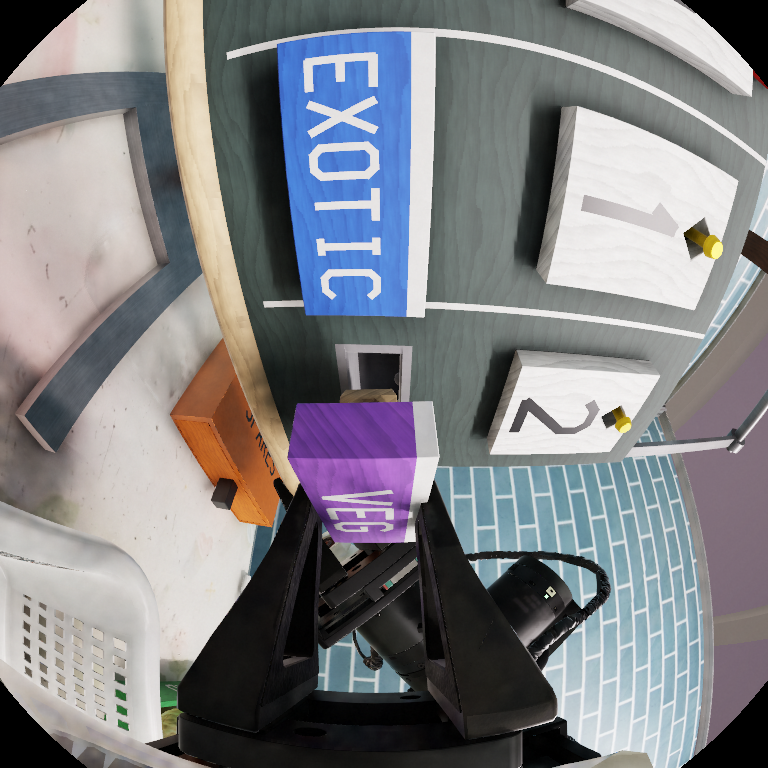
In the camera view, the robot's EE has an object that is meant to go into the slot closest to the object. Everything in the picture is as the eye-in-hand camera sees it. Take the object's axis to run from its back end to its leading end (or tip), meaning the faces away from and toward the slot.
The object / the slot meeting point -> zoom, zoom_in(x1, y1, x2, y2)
zoom_in(190, 280, 470, 560)
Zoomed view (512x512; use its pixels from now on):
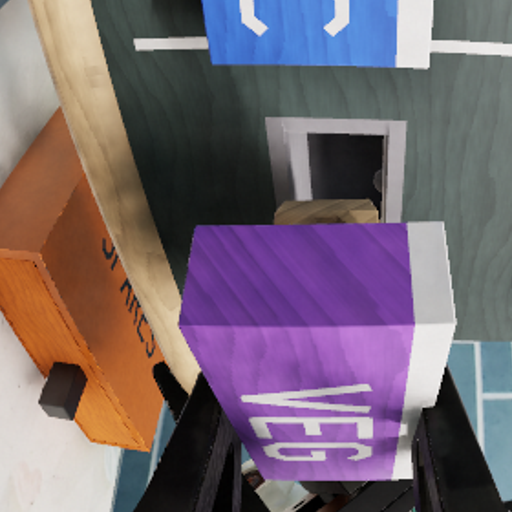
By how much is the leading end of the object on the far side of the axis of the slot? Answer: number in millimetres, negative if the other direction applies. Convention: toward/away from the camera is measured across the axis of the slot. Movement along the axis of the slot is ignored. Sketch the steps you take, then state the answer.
Leading end at (331, 258), slot at (338, 208)
Gap along the axis ≈ 16.2 mm
Pushed straight in, it lands at (338, 202)
Its miss has a component of 5.9 px to the near side
Scale that way ≈ 3.19 px/mm
Offset = 5.9 / 3.19 = 1.8 mm
Answer: -1.8
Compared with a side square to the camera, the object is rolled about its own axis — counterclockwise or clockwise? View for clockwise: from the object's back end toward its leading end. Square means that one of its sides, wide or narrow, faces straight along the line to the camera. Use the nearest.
counterclockwise
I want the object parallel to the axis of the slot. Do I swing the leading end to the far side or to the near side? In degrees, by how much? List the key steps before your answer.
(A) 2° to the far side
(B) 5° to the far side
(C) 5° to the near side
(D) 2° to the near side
Leading end at (331, 258)
30 mm back along its center line: (330, 397)
If it were straight, that would be at (316, 390)
The difference has a component of 6.5 px to the far side
At about 2.59 px/mm, that's 6.5 / 2.59 = 2.5 mm
Its back end leans asin(2.5 / 30) = 5° that way, so its leading end points to the near side
Answer: B
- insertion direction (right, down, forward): [0.06, -0.68, 0.73]
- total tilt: 7°
